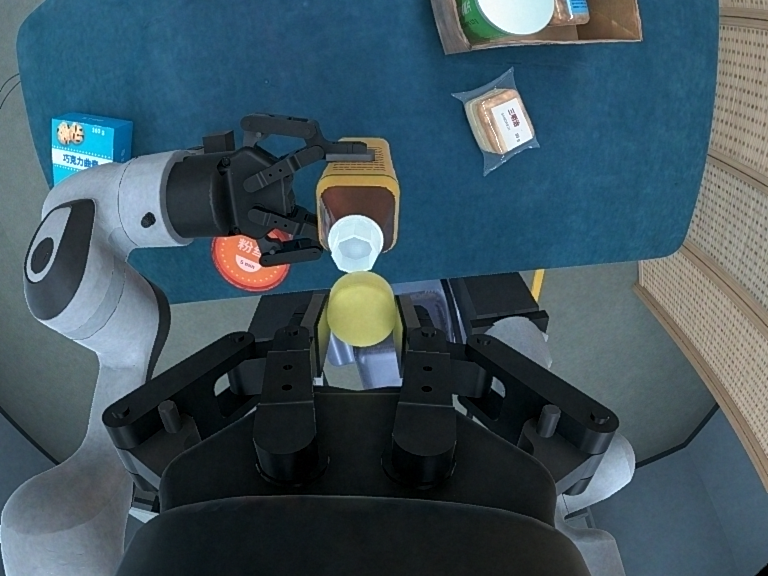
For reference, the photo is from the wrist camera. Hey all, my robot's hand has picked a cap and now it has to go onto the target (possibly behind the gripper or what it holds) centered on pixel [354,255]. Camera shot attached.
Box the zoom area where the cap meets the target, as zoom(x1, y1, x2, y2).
zoom(270, 210, 420, 360)
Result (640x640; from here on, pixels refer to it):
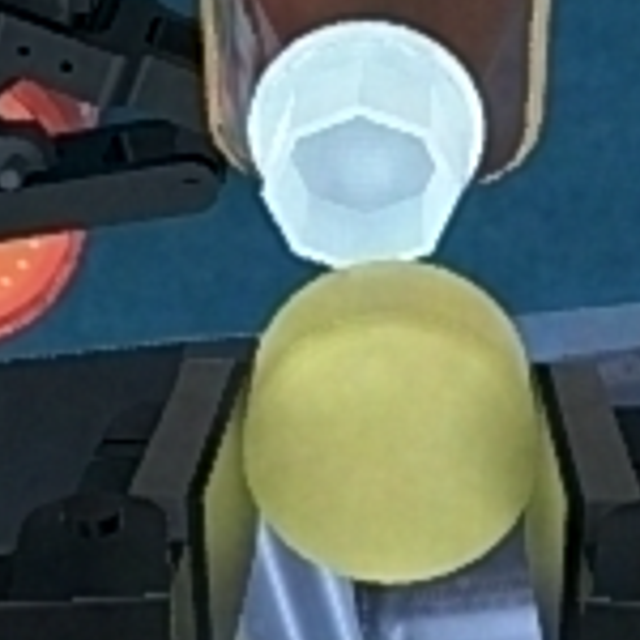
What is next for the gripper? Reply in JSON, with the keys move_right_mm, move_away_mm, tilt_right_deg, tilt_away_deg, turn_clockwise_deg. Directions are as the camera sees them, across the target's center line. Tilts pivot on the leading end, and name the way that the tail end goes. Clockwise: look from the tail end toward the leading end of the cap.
{"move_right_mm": -5.0, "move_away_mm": -4.5, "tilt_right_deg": 0, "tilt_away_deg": 14, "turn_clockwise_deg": 0}
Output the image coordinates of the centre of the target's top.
(361, 192)
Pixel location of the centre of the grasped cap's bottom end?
(391, 390)
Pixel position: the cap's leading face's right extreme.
(529, 397)
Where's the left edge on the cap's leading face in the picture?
(252, 383)
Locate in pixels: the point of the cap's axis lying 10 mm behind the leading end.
(391, 428)
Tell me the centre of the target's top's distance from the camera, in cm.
19.3 cm
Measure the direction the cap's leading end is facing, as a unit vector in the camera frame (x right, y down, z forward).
[-0.06, -0.36, 0.93]
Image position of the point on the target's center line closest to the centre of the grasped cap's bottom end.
(348, 355)
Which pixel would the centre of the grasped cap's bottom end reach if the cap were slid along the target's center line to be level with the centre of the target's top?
(397, 224)
